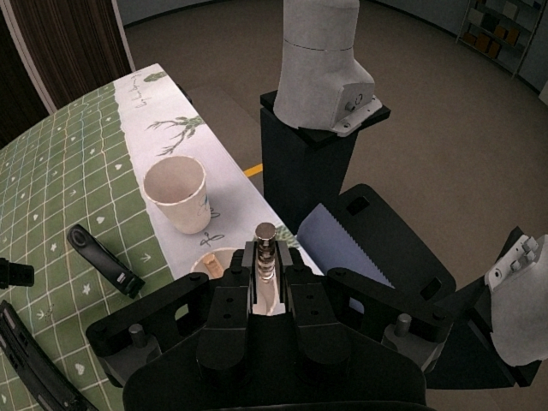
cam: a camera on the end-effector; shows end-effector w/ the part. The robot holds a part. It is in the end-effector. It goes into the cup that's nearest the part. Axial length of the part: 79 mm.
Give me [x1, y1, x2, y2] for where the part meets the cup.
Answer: [90, 121, 380, 411]
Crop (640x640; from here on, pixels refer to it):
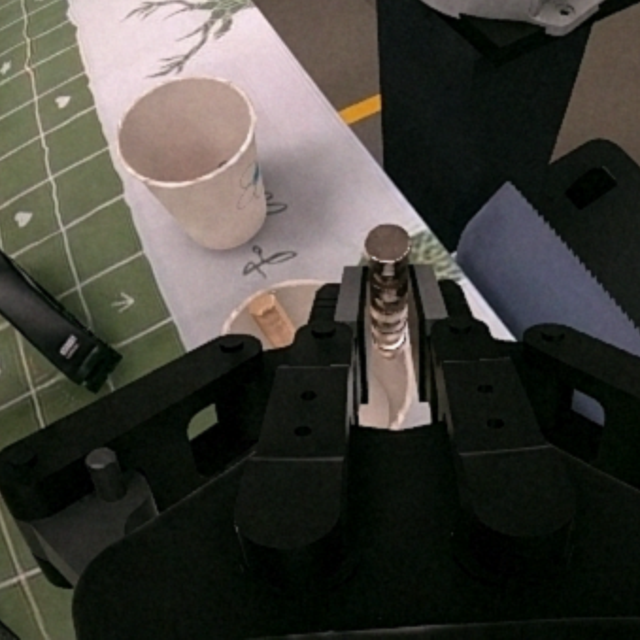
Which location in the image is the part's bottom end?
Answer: [389, 350]
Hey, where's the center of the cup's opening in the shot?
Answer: [308, 369]
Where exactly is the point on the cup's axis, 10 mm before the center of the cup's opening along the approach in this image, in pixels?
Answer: [304, 361]
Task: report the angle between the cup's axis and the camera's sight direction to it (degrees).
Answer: 19°
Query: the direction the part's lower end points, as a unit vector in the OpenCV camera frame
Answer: [-0.02, 0.59, 0.81]
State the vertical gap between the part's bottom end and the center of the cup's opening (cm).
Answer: 0.26 cm
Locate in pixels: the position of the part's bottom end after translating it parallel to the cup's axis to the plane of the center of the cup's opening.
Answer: [389, 352]
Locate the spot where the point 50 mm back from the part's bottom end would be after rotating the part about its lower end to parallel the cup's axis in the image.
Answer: [385, 296]
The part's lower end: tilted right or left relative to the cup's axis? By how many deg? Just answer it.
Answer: left, 1°
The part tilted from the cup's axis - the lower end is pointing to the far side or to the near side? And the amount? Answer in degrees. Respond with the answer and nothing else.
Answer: near side, 1°
